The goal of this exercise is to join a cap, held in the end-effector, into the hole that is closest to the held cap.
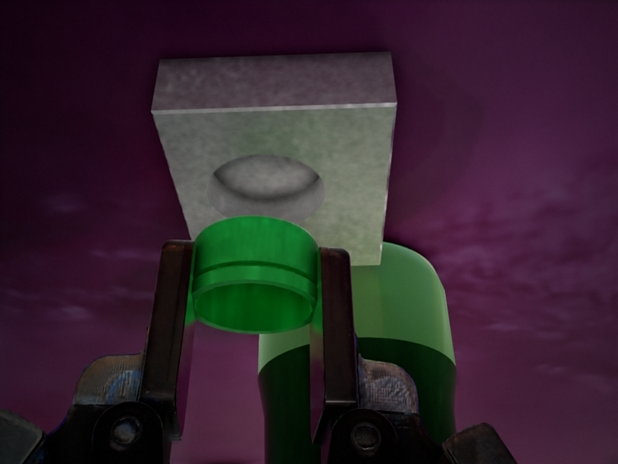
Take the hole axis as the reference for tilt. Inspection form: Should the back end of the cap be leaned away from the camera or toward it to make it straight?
The back end should be leaned 5° toward the camera.
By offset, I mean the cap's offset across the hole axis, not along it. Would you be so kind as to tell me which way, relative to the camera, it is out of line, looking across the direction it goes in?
Toward the camera
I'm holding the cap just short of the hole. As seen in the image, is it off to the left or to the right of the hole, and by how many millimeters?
To the left, 1.8 mm
